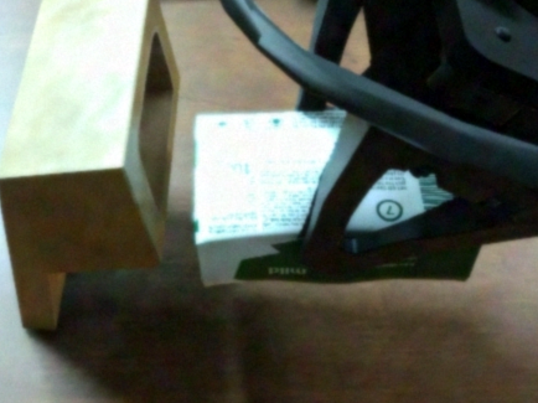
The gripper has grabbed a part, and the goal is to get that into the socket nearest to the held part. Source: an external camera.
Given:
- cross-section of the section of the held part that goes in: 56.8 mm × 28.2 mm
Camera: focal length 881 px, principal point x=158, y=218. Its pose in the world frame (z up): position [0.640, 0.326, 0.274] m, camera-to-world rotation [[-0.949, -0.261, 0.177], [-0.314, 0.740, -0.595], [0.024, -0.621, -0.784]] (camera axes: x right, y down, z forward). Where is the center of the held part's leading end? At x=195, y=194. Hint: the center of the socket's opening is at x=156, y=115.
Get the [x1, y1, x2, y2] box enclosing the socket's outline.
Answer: [139, 32, 173, 211]
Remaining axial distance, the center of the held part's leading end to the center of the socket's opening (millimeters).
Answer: 10 mm
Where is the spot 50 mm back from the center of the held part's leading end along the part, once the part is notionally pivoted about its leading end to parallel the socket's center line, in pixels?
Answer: x=350, y=182
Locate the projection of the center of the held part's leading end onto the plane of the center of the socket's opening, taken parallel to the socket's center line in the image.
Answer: x=164, y=197
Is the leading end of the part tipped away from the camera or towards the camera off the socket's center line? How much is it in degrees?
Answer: towards, 9°
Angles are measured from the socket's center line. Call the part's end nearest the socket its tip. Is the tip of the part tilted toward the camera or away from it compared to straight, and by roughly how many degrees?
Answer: Toward the camera, 9°
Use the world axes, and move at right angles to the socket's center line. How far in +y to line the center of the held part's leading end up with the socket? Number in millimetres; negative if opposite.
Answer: -18
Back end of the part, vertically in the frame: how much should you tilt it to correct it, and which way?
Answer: 4°, up
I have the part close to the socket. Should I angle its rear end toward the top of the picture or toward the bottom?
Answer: Top
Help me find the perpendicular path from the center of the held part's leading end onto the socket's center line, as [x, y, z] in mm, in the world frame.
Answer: [9.0, -17.7, 18.4]
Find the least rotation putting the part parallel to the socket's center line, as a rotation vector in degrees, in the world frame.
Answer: [-3, 8, -3]
